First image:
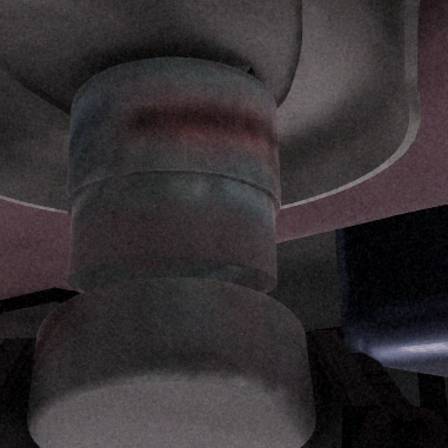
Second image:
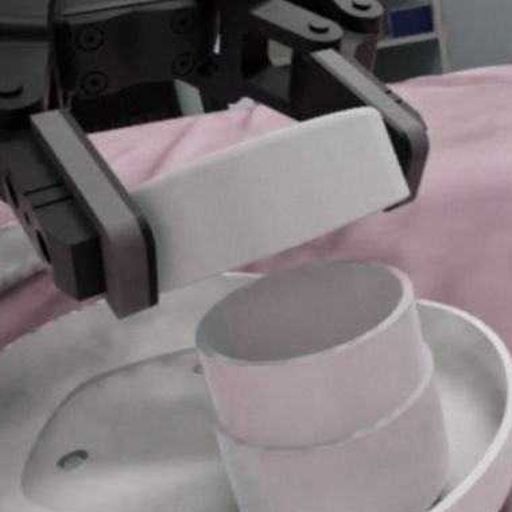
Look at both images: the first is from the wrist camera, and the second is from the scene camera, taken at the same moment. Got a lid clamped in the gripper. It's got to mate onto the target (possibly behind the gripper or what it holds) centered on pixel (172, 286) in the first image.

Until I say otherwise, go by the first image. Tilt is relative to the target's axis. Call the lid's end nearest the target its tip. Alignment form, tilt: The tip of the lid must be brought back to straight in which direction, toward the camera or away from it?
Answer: The tip must be brought back 18° toward the camera.
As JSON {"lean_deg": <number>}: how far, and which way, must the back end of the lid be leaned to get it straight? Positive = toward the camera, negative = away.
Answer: {"lean_deg": -18}
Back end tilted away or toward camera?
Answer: toward
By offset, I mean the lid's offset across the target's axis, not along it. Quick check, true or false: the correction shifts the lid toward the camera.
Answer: False
